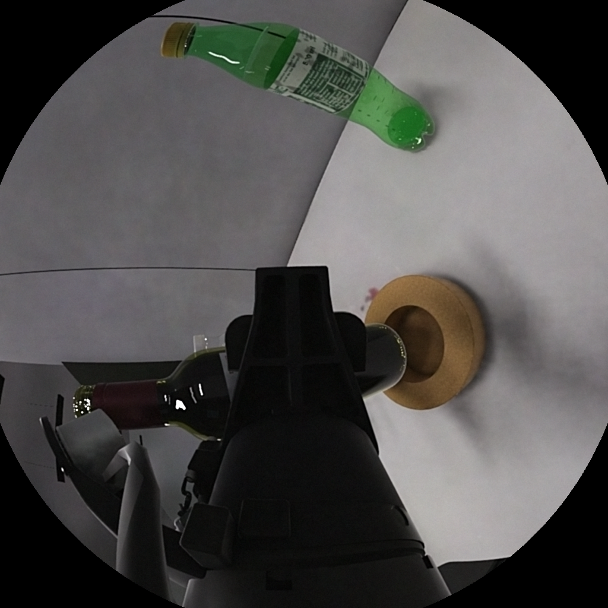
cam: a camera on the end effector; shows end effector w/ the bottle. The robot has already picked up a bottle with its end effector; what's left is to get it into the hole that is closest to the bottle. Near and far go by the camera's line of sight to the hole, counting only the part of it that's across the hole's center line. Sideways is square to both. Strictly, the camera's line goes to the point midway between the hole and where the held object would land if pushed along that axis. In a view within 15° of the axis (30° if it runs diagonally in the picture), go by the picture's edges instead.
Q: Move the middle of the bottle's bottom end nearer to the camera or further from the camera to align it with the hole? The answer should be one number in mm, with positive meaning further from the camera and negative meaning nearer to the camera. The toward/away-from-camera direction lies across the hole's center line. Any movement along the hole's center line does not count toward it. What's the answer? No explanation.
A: -28.1

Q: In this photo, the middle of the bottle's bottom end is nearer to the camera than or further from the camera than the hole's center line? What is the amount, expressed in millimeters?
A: 28.1 mm further

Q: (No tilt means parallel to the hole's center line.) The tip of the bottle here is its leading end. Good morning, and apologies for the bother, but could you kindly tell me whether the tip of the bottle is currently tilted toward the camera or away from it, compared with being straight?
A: Toward

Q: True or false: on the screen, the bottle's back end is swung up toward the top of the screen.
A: False

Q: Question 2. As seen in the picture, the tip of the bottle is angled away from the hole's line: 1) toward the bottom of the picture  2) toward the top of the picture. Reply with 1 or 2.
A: 2

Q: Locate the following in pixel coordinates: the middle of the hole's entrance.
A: (409, 344)

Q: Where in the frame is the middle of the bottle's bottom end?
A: (382, 354)

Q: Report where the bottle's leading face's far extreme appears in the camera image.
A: (363, 359)

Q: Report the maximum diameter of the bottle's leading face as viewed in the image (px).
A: 60

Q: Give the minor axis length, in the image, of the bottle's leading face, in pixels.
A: 43

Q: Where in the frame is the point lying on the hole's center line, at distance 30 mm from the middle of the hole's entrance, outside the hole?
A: (387, 350)

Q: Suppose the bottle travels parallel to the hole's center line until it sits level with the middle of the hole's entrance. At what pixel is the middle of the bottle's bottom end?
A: (386, 353)
